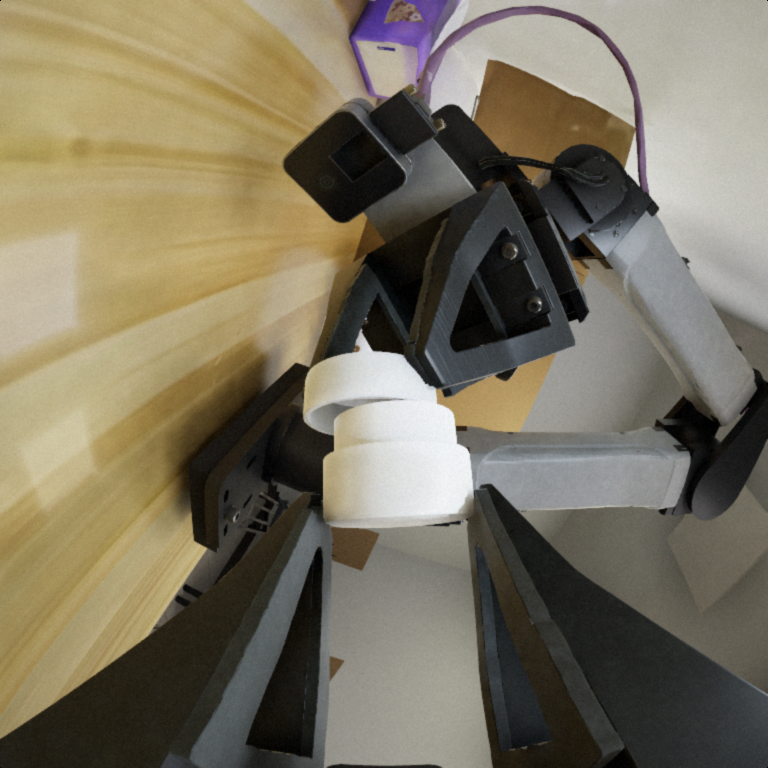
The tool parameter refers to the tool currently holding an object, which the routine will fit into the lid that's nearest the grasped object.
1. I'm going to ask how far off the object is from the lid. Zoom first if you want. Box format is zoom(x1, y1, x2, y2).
zoom(240, 310, 530, 600)
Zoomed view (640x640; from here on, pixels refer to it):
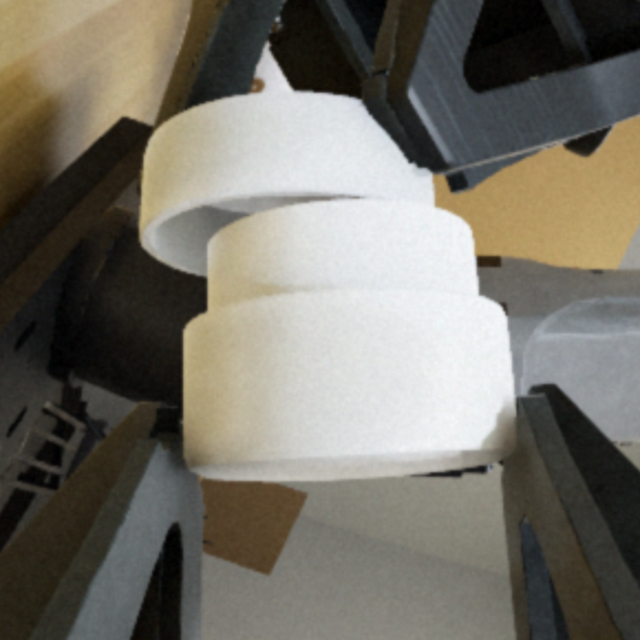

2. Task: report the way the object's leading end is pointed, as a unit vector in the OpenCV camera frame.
[-0.05, -0.91, 0.41]

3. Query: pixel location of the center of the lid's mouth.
(288, 245)

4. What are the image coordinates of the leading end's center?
(340, 248)

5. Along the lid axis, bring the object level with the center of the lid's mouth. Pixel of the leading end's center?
(339, 235)

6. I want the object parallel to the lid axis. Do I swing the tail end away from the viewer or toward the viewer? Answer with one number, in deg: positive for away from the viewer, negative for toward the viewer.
1

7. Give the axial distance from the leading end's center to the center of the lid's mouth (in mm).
2

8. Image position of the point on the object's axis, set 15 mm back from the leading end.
(347, 384)

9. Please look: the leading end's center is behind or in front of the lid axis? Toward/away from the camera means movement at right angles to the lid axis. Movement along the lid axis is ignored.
in front

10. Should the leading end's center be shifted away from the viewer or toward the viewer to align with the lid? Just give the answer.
away

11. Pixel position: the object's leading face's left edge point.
(208, 254)

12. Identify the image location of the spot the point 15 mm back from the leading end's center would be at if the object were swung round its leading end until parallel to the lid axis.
(345, 385)

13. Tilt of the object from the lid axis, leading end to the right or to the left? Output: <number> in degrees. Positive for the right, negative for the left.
-1

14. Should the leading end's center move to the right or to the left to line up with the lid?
left

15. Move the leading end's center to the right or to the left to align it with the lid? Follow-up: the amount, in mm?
6 mm left

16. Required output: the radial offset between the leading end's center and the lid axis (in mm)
6
